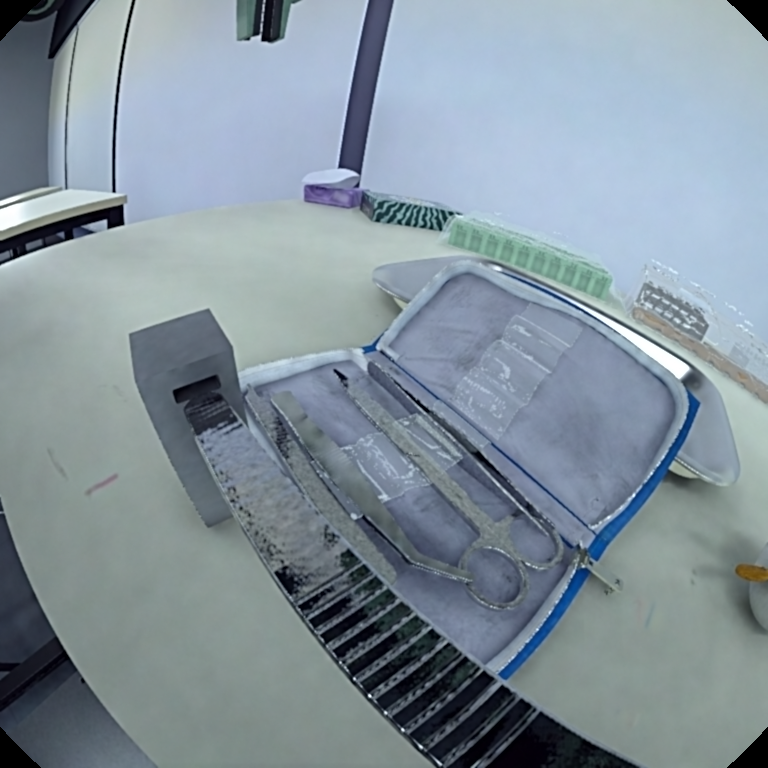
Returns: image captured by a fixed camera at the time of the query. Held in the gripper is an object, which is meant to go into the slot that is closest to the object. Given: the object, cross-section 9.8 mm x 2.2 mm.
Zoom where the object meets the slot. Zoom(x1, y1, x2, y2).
zoom(110, 340, 290, 520)
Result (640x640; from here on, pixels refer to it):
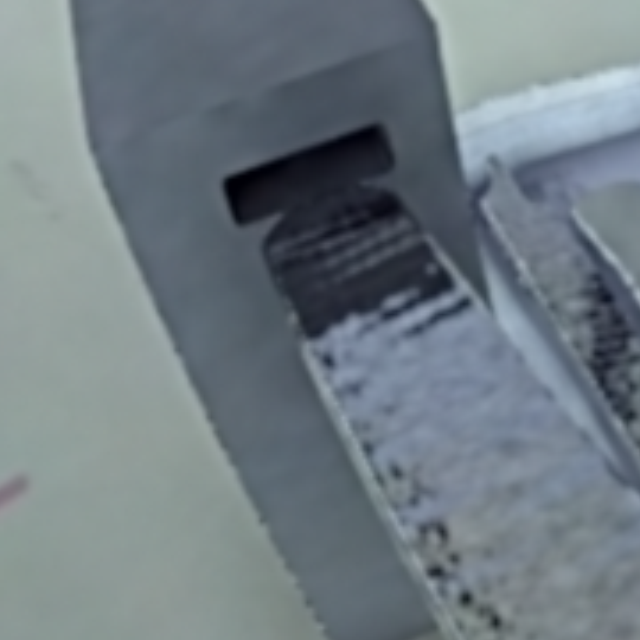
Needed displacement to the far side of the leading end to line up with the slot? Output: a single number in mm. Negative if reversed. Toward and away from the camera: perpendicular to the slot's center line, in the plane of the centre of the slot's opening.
-2.4
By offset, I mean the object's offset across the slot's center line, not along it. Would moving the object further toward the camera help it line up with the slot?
Yes
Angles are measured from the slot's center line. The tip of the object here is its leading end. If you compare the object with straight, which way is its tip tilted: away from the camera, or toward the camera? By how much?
Away from the camera, 18 degrees
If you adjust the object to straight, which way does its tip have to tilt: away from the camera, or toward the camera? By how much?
Toward the camera, 18 degrees
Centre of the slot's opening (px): (310, 174)
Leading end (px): (319, 208)
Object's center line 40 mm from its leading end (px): (509, 512)
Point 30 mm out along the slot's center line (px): (465, 504)
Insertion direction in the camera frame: [-0.61, -0.54, 0.58]
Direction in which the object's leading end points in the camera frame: [-0.62, -0.27, 0.73]
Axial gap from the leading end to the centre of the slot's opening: 0.7 mm
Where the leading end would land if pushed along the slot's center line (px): (317, 202)
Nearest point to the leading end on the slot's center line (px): (312, 180)
